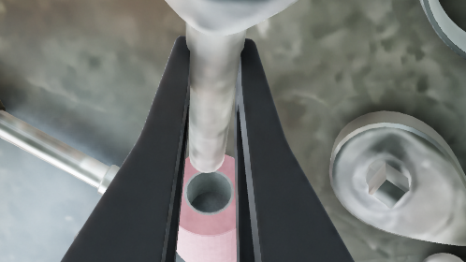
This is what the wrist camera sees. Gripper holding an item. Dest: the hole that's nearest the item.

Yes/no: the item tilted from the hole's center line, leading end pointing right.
no

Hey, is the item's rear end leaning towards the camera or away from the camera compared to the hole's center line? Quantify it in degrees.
towards, 10 degrees

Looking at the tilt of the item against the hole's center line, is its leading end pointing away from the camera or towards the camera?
away

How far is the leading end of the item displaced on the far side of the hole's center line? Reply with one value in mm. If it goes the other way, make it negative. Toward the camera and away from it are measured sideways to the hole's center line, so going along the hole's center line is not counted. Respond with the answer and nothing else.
-0.3

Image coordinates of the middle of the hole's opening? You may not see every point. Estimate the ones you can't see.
(209, 191)

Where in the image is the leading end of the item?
(206, 157)

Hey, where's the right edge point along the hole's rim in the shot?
(231, 190)

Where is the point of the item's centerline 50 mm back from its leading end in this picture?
(211, 99)

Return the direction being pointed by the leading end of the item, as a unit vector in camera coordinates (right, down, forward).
[-0.07, 0.43, 0.90]

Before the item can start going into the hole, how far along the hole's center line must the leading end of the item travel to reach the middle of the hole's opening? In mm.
29.0 mm

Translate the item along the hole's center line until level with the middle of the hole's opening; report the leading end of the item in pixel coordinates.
(209, 192)
